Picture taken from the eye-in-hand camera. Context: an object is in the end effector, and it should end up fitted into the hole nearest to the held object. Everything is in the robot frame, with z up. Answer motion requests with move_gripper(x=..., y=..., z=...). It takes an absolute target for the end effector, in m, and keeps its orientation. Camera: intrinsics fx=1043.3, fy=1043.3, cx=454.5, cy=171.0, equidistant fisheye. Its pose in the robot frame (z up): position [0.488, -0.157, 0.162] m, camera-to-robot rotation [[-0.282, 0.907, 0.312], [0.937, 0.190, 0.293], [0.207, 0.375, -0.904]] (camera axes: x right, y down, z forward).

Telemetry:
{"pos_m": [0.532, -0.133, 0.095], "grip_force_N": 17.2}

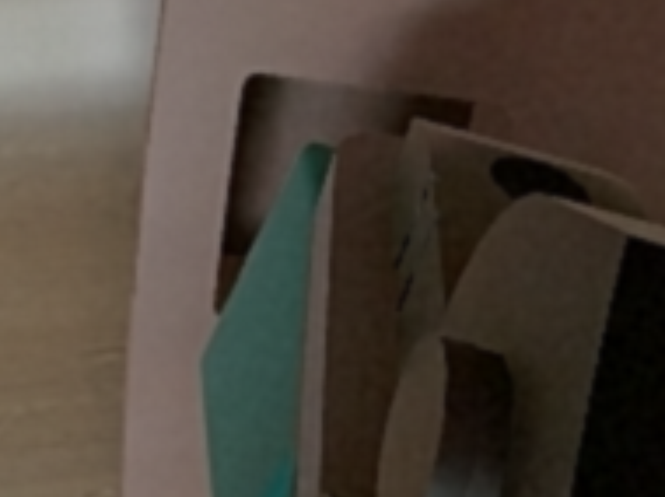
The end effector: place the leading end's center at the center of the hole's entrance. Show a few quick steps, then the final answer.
Now at [0.532, -0.133, 0.095]
Move by [0.000, 0.000, -0.016]
x: 0.532 + 0.000 = 0.532
y: -0.133 + 0.000 = -0.133
z: 0.095 - 0.016 = 0.079
So: move_gripper(x=0.532, y=-0.133, z=0.079)
